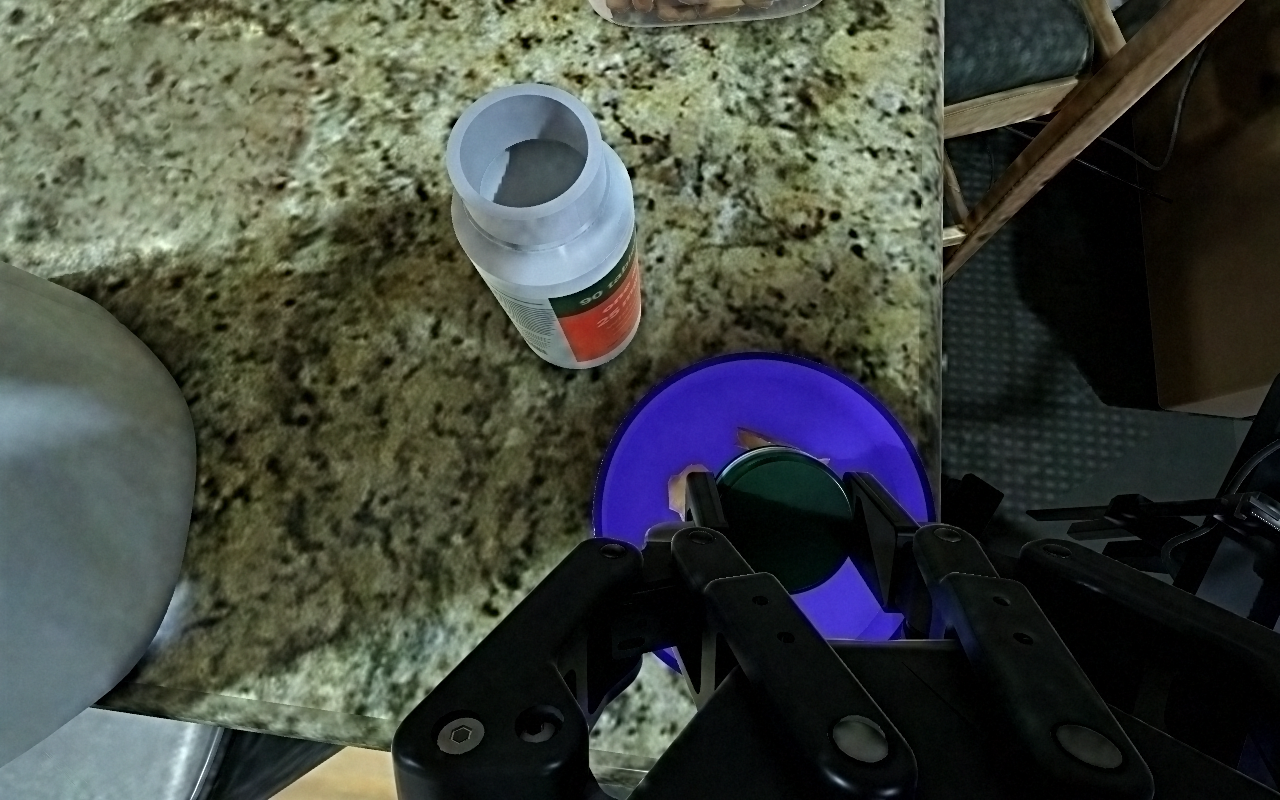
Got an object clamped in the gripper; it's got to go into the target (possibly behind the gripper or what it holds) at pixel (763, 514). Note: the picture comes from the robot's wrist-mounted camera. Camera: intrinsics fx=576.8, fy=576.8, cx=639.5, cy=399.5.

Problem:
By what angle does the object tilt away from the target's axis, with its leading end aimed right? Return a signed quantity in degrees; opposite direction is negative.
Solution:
-1

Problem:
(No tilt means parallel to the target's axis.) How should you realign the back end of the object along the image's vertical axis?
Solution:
Tilt it up
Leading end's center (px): x=773, y=512
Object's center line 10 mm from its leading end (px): x=780, y=521
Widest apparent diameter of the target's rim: 338 px
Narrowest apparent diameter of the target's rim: 320 px
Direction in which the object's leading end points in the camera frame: [0.02, -0.07, 1.00]

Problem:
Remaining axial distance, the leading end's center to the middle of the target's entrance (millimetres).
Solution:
Unclear when looking along the axis: about 13 to 34 mm. A side view would help.
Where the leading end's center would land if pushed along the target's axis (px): x=757, y=515
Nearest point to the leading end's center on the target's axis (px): x=779, y=510
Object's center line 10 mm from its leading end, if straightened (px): x=780, y=510
